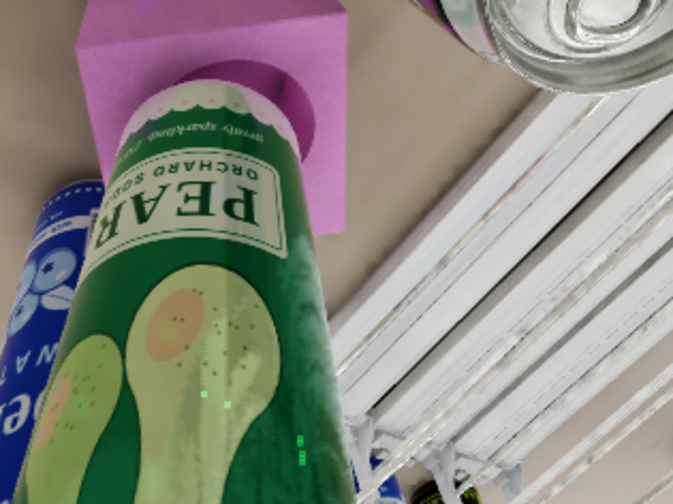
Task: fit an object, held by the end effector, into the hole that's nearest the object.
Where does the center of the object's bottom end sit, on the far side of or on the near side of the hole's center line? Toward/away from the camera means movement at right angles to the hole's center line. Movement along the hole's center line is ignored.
Near side

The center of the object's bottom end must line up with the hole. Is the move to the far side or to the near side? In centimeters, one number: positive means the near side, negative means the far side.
-0.45

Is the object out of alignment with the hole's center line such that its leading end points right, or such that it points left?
Right

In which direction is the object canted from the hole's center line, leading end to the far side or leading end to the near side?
Near side
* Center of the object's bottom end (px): (210, 142)
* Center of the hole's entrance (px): (232, 136)
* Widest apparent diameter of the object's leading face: 155 px
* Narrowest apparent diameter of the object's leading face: 122 px
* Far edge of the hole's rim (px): (245, 201)
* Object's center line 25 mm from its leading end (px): (206, 205)
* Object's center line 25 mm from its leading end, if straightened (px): (220, 201)
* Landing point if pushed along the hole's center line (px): (208, 129)
